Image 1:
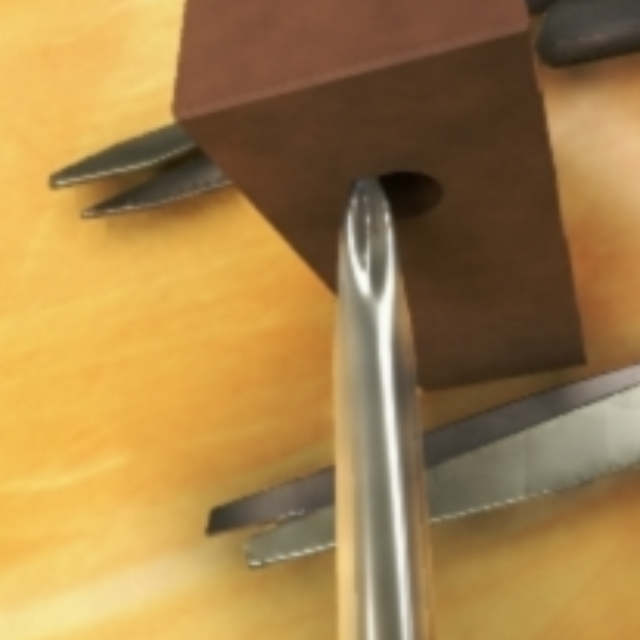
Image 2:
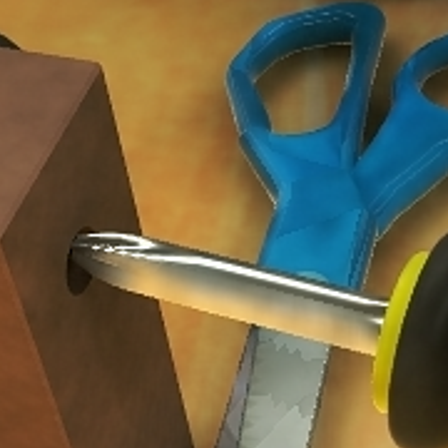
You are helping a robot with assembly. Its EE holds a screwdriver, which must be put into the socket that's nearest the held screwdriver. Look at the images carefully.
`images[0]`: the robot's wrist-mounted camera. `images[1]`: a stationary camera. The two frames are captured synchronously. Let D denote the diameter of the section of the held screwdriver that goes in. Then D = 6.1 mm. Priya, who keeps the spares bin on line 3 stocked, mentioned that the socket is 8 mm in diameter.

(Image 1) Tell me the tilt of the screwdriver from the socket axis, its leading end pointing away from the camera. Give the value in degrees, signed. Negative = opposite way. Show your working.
If it were straight, the screwdriver would be seen about 56° from end-on
It's seen about 60° from end-on
Its back end leans 60 - 56 = 4° away from the camera, so its leading end points toward the camera
Answer: -4
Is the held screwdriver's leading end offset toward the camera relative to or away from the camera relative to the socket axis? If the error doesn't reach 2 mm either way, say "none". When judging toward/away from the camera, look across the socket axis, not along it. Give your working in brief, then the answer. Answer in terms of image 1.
Image 1: leading end at (366, 184), socket at (399, 196)
Image 2: leading end at (75, 247), socket at (81, 261)
Let g be the gap along the axis, d the offset away from image 1's camera, and s the offset to the right in image 1
s ≈ -2.9 mm
In image 1 it looks -1.3 mm out along the axis: 0.85 g + 0.53 d + 0.01 s = -1.3
In image 2 it looks -1.3 mm across the axis (down is positive): 0.79 d - 0.61 s = -1.3
Solving: g = 0.9 mm, d = -3.9 mm
Answer: toward
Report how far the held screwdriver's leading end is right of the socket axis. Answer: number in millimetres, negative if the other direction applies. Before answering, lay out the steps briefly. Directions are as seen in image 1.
Leading end at (366, 184), socket at (399, 196)
Gap along the axis ≈ 0.9 mm
Pushed straight in, it lands at (365, 175)
Its miss has a component of 32.5 px left
Scale that way ≈ 11.36 px/mm
Offset = 32.5 / 11.36 = 2.9 mm
Answer: -2.9
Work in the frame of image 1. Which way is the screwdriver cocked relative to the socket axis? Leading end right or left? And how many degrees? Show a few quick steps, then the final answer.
Leading end at (366, 184)
20 mm back along its center line: (376, 430)
If it were straight, that would be at (382, 425)
The difference has a component of 6.6 px left
At about 14.32 px/mm, that's 6.6 / 14.32 = 0.5 mm
Its back end leans asin(0.5 / 20) = 1° that way, so its leading end points right
Answer: right, 1 degree
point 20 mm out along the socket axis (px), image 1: (422, 422)
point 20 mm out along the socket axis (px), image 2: (248, 294)
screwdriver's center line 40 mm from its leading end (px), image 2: (428, 341)
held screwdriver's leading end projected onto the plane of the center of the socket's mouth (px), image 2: (67, 245)
